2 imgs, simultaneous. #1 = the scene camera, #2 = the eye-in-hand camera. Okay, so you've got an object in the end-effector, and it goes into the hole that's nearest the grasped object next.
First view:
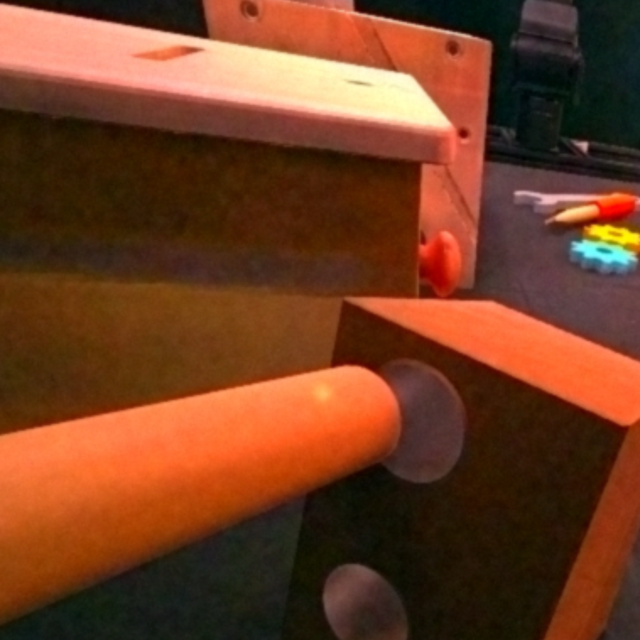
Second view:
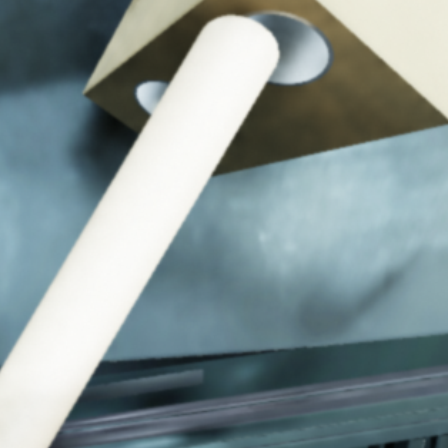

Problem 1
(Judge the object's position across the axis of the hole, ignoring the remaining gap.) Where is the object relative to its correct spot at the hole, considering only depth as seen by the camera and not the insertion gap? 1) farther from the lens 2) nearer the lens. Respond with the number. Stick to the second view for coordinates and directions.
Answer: 2

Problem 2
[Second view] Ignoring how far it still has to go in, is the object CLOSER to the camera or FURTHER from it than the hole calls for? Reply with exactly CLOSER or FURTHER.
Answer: CLOSER

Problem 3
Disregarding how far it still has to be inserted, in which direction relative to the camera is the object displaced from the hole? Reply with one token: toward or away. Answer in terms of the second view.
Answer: toward

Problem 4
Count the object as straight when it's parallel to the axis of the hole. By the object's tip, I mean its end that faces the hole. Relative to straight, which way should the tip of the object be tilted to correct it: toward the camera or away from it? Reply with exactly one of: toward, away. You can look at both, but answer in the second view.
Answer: away

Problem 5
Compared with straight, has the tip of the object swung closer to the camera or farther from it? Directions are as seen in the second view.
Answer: closer

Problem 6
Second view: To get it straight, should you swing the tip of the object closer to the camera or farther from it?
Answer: farther

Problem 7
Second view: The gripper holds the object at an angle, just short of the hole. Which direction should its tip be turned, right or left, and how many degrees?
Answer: Left, 2 degrees

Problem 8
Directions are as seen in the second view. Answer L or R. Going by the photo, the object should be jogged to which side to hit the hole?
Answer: R
